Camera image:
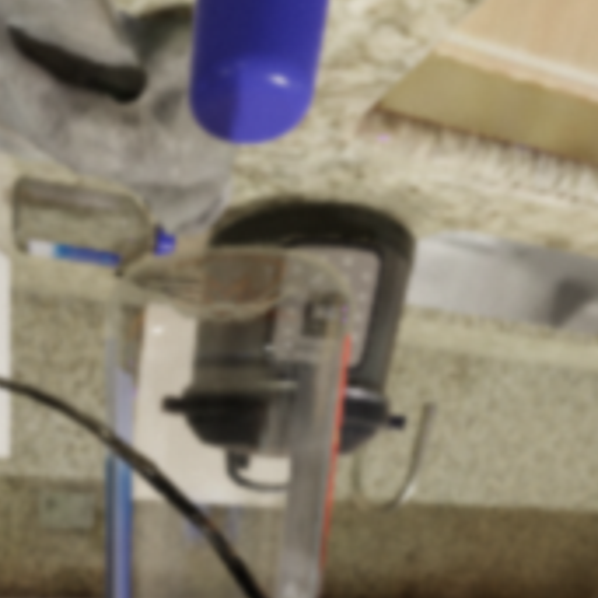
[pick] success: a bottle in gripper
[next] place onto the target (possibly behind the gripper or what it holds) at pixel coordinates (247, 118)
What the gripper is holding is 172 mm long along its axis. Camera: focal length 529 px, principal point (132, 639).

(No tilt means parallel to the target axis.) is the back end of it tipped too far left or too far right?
right

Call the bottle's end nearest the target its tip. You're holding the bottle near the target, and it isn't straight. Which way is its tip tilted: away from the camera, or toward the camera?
away

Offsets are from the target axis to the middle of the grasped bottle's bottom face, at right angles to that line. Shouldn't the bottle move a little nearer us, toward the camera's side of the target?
No
